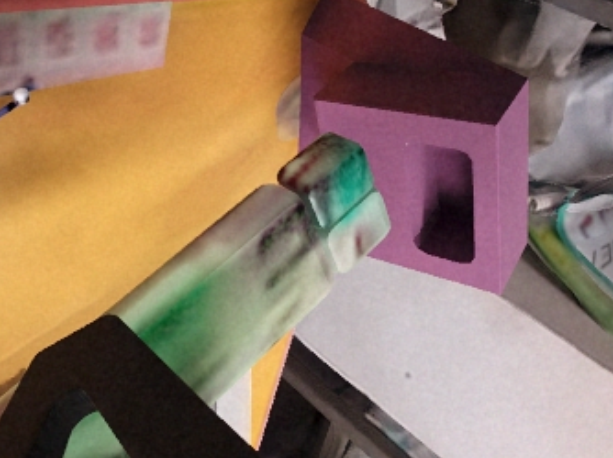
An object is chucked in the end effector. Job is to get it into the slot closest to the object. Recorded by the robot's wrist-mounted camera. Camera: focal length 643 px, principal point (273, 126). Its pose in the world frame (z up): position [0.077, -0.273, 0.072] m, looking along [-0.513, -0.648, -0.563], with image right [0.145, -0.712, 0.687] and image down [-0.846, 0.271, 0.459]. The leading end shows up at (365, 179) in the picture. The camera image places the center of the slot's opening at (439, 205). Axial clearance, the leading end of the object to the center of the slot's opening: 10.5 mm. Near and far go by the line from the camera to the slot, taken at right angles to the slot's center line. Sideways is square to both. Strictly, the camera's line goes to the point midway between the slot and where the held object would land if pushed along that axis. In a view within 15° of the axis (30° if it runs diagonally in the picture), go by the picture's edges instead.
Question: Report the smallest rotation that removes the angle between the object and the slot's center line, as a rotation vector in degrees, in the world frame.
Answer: [13, 5, -14]

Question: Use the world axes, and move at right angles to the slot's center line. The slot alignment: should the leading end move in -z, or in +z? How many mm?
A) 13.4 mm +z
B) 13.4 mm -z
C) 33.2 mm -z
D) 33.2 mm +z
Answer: A

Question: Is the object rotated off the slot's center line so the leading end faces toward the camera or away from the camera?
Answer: toward

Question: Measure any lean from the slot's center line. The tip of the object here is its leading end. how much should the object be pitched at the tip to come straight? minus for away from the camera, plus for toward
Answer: -18°

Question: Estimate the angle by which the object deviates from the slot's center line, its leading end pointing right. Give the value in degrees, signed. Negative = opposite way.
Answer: 8

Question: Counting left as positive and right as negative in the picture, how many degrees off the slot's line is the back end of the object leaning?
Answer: 8°

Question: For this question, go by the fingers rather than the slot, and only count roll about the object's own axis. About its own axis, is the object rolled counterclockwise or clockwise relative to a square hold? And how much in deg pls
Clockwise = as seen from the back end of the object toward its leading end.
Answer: 3° clockwise

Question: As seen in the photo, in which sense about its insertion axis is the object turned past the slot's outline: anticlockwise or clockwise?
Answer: anticlockwise

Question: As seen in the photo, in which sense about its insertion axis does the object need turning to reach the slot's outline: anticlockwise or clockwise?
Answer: clockwise

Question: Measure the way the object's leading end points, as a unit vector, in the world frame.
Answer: [0.39, -0.92, 0.02]

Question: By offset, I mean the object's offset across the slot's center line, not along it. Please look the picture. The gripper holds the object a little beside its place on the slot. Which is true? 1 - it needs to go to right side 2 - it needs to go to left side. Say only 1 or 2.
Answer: 1

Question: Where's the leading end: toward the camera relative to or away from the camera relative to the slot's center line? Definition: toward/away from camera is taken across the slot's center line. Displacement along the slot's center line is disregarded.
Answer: toward

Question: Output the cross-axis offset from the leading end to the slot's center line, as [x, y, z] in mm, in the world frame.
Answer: [-7.3, -4.0, 13.4]
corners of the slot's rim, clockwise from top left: (401, 140), (471, 152), (476, 267), (412, 250)
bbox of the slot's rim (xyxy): [401, 140, 476, 267]
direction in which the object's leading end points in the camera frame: [0.73, -0.57, 0.38]
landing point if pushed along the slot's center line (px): (388, 153)
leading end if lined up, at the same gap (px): (420, 233)
